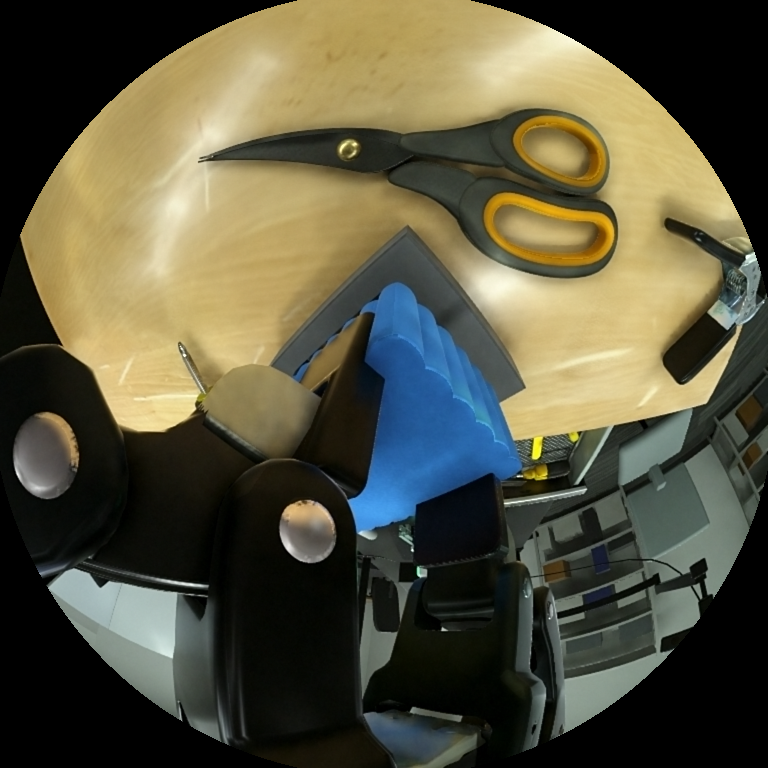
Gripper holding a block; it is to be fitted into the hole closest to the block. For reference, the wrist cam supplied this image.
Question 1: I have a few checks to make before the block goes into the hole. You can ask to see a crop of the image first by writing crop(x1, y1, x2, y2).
crop(150, 130, 600, 580)
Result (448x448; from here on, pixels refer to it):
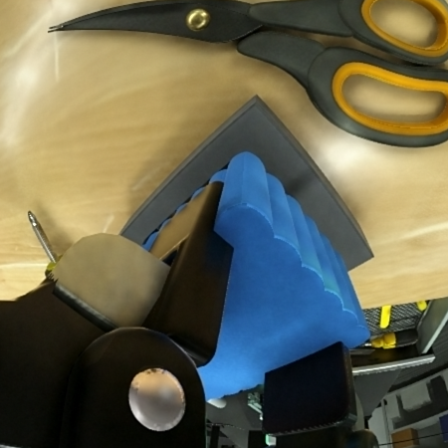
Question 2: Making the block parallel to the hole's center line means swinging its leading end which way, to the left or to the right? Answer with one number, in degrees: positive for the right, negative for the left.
1
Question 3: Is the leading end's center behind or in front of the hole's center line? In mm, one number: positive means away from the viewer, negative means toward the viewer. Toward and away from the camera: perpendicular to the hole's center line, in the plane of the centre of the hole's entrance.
-13.7
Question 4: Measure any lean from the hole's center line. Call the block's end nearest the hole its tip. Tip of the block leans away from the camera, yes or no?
Yes
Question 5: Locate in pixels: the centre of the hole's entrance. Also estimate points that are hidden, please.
(224, 243)
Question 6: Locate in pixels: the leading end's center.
(221, 269)
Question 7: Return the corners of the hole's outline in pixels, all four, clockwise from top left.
(137, 246), (243, 150), (323, 240), (213, 303)
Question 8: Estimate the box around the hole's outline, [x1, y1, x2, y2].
[137, 150, 323, 303]
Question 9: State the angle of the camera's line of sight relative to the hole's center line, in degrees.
38
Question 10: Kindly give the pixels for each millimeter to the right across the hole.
2.3
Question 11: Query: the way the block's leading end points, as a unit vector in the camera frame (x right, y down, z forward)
[0.06, -0.61, 0.79]
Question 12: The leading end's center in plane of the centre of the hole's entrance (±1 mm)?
No
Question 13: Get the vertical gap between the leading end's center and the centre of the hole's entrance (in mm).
30.3
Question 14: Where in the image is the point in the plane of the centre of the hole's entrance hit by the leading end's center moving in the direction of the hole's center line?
(230, 217)
